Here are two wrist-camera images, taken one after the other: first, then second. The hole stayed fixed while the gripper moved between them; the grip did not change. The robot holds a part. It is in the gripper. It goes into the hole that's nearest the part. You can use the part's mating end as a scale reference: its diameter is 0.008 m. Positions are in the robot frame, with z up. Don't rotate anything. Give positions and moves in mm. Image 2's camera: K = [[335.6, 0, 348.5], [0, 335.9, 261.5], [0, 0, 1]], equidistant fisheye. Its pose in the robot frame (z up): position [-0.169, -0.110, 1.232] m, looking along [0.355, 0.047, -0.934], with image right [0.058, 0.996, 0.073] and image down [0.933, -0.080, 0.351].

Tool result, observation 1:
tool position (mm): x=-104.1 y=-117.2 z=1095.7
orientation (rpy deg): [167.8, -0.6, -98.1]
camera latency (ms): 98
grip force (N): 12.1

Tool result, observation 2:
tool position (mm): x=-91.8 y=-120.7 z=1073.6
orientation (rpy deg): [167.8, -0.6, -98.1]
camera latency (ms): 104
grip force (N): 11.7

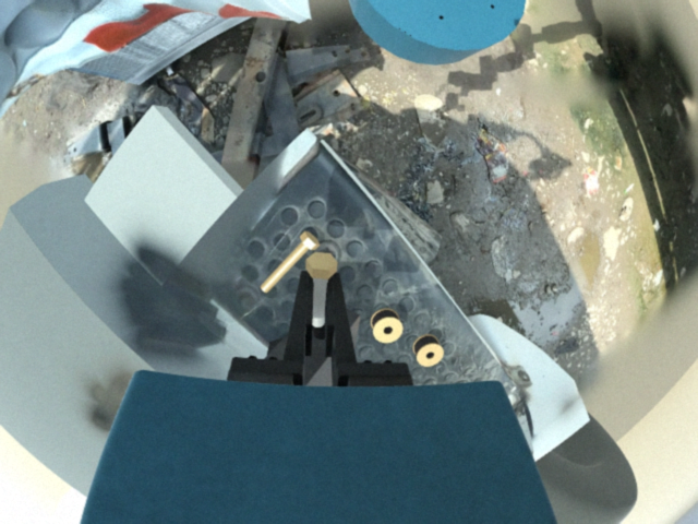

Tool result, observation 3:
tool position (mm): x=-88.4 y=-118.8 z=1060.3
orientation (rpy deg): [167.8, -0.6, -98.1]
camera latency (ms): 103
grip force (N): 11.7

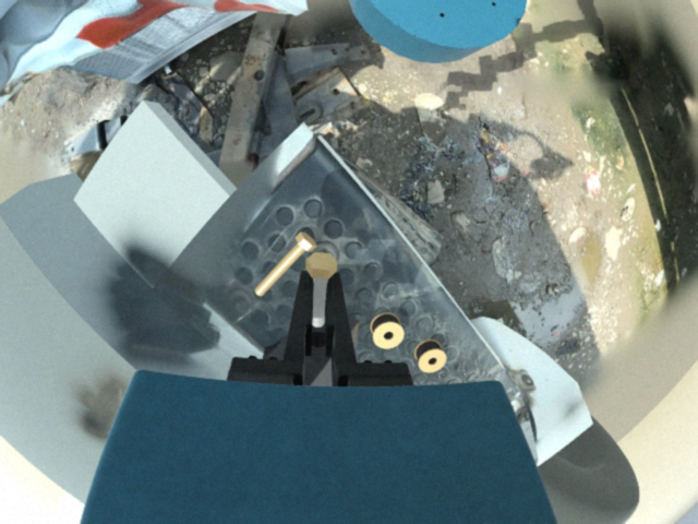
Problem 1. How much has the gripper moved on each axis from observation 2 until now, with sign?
x=3.4 y=1.9 z=-13.3
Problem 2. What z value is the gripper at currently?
1060.3 mm
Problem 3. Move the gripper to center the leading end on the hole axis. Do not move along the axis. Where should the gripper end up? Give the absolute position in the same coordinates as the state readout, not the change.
x=-87.8 y=-118.3 z=1062.0
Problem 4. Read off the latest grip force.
11.7 N
